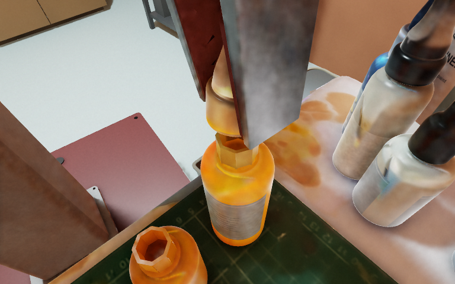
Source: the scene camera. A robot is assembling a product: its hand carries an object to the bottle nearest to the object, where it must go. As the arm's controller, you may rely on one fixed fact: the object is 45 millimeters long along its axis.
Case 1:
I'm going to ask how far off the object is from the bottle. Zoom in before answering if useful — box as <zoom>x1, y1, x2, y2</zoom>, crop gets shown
<zoom>200, 60, 310, 170</zoom>
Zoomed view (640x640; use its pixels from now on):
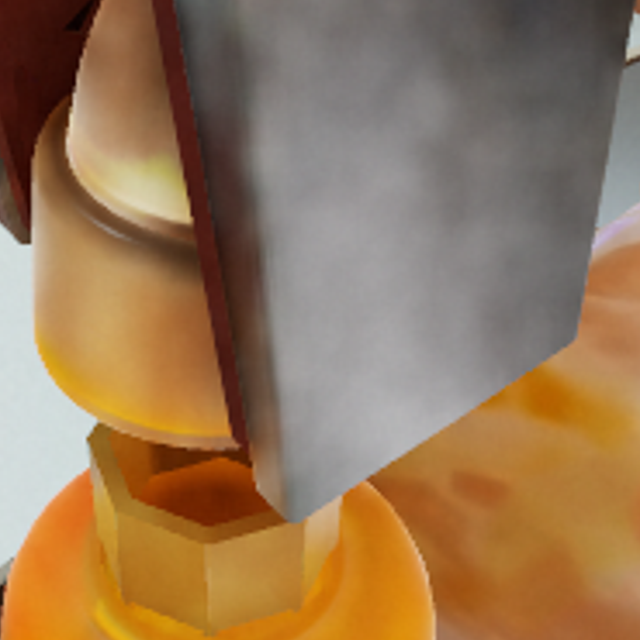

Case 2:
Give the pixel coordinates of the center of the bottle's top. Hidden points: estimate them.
[214, 442]

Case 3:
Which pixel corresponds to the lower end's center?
[203, 327]

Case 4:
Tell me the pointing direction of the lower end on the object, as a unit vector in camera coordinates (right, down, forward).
[-0.03, 0.66, 0.75]

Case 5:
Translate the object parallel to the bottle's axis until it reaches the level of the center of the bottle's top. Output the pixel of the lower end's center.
[204, 401]

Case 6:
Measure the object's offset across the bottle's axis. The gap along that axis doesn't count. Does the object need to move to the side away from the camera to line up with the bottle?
No

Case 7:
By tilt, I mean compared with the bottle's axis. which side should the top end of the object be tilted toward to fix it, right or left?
left

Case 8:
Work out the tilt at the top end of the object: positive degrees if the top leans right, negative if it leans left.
+4°

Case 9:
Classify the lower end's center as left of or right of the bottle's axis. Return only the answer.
Left

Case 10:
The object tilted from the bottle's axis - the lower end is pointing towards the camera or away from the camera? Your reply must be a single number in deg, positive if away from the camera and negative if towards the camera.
-2
